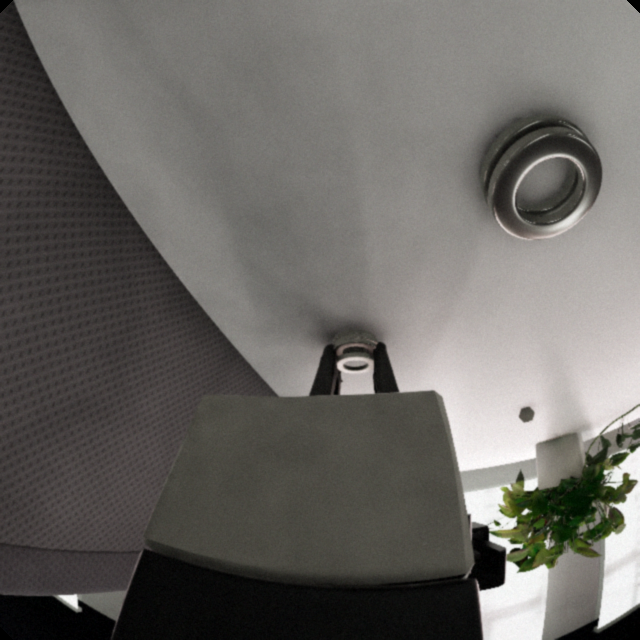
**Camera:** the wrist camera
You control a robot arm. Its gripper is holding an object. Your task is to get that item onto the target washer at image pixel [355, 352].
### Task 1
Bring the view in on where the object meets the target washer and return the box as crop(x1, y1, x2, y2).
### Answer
crop(310, 290, 410, 390)
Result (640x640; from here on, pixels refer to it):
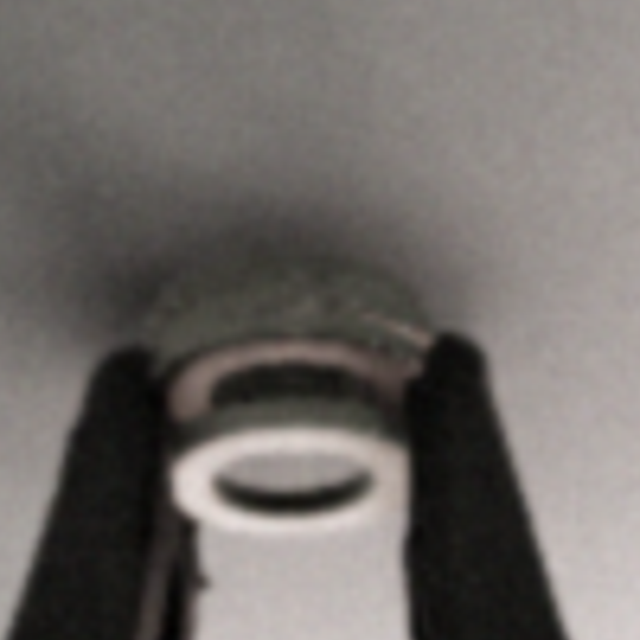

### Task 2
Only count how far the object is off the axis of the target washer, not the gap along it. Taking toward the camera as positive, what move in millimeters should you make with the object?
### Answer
4 mm

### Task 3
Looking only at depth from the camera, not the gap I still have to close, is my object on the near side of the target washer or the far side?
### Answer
It's on the far side.

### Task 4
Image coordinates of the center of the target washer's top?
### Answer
[289, 399]

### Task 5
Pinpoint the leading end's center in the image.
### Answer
[290, 458]

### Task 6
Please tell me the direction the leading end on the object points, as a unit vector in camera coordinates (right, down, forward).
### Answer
[0.04, -0.85, 0.53]

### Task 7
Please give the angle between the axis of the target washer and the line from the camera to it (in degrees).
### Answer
64°

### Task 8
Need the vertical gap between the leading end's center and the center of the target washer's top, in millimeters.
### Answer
3 mm

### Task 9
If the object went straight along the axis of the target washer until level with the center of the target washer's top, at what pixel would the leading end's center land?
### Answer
[289, 426]

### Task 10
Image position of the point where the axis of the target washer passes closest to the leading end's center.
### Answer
[290, 433]
